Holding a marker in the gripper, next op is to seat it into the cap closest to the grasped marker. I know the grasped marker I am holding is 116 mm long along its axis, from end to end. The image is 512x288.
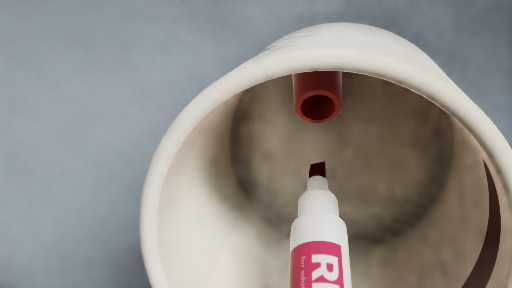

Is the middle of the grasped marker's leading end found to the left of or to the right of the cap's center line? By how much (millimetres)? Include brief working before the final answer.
Leading end at (318, 164), cap at (318, 107)
Gap along the axis ≈ 24.3 mm
Pushed straight in, it lands at (316, 111)
Its miss has a component of 1.4 px to the left
Scale that way ≈ 2.87 px/mm
Offset = 1.4 / 2.87 = 0.5 mm
=> 0.5 mm left

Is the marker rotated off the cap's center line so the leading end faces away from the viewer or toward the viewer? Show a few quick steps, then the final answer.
Leading end at (318, 164)
30 mm back along its center line: (321, 244)
If it were straight, that would be at (321, 246)
The difference has a component of 2.0 px toward the viewer
At about 1.87 px/mm, that's 2.0 / 1.87 = 1.1 mm
Its back end leans asin(1.1 / 30) = 2° that way, so its leading end points away from the viewer
=> away

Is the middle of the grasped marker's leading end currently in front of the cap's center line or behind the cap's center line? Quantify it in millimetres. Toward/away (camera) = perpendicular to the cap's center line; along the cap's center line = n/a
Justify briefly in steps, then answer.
Leading end at (318, 164), cap at (318, 107)
Gap along the axis ≈ 24.3 mm
Pushed straight in, it lands at (316, 111)
Its miss has a component of 3.8 px away from the viewer
Scale that way ≈ 2.05 px/mm
Offset = 3.8 / 2.05 = 1.9 mm
=> 1.9 mm behind

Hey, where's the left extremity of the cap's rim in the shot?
(300, 108)

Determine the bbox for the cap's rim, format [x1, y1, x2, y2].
[300, 94, 335, 120]

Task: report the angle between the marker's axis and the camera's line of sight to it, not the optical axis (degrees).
48
